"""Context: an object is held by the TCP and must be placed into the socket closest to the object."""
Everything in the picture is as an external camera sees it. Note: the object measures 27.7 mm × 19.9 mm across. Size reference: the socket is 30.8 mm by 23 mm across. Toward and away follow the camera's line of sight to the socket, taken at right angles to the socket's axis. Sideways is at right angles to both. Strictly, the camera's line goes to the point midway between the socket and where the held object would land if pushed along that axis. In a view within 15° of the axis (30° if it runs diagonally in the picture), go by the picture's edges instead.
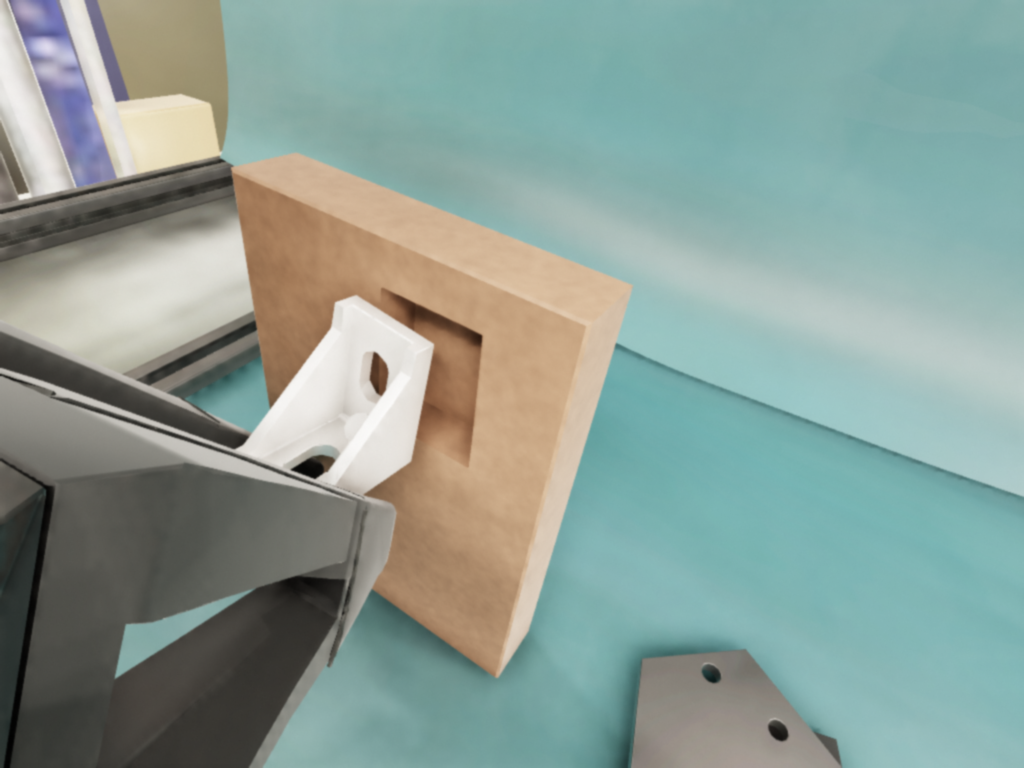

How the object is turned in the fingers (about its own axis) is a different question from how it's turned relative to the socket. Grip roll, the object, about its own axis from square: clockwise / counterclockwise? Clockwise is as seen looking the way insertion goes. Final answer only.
Clockwise
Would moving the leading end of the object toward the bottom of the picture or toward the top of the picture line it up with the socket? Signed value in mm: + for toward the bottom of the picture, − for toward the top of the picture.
4.6
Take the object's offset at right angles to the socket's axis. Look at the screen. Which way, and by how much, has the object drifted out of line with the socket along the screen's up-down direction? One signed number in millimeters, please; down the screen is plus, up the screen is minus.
-4.6 mm
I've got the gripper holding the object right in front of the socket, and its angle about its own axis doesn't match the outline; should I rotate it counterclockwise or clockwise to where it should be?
Rotate it 5° counterclockwise.
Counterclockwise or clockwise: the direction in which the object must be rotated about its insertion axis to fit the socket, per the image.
counterclockwise
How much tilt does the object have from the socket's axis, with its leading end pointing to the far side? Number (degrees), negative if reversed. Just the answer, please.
4
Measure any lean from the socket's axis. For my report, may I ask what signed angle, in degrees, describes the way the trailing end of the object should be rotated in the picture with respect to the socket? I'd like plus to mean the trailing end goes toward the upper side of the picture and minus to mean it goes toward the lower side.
-5°
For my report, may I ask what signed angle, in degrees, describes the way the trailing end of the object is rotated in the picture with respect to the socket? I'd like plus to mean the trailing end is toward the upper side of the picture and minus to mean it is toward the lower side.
+5°
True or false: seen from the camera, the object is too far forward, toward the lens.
False
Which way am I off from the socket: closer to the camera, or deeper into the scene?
Deeper into the scene.
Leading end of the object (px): (383, 381)
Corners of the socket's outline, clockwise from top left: (378, 285), (486, 336), (468, 468), (378, 416)
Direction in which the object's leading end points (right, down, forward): [0.53, -0.37, 0.76]
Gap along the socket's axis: 3.1 mm
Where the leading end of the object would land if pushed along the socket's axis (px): (394, 373)
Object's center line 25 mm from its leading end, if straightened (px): (273, 455)
